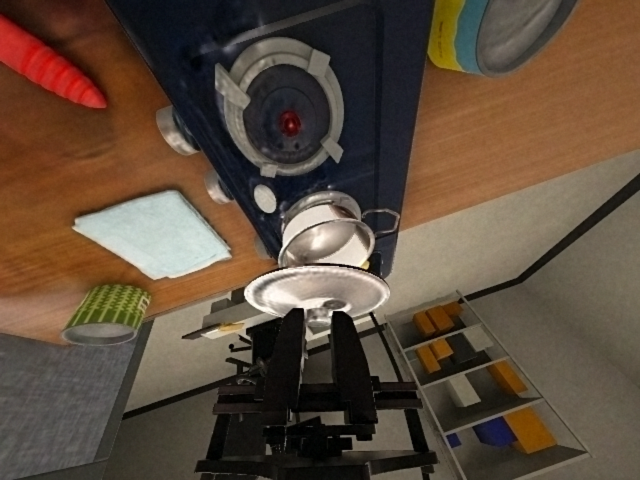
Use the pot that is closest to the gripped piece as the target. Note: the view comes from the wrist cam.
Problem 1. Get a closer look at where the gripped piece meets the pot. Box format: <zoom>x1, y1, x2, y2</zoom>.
<zoom>100, 130, 430, 460</zoom>
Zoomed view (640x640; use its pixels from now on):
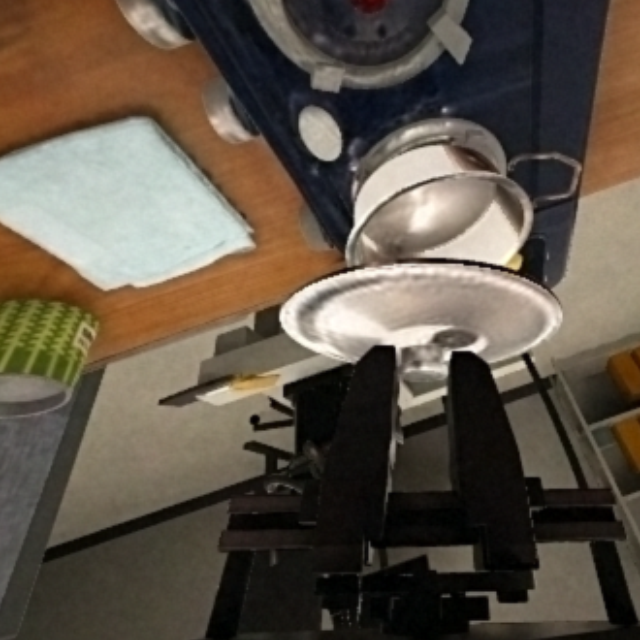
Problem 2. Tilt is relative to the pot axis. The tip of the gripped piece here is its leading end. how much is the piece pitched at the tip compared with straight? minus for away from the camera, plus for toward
+3°
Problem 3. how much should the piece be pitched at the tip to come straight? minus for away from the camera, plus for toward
-3°
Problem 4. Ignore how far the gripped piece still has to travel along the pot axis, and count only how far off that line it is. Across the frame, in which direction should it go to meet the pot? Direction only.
right
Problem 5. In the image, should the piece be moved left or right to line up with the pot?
Right
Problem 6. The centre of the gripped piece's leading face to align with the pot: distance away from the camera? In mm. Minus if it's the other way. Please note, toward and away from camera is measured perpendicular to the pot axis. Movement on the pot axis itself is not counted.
22.2
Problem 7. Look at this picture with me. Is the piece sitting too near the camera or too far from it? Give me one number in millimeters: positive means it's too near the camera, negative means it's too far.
+22.2 mm
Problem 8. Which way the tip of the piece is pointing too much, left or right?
It points too much to the right.
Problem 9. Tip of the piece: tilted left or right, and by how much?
Right by 14°
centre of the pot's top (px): (442, 248)
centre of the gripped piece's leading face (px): (423, 326)
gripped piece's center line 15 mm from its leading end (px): (423, 371)
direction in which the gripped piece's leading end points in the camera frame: [-0.01, -0.79, 0.61]
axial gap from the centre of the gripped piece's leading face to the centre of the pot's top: 45.7 mm
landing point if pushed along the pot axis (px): (398, 231)
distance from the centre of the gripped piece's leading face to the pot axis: 27.9 mm
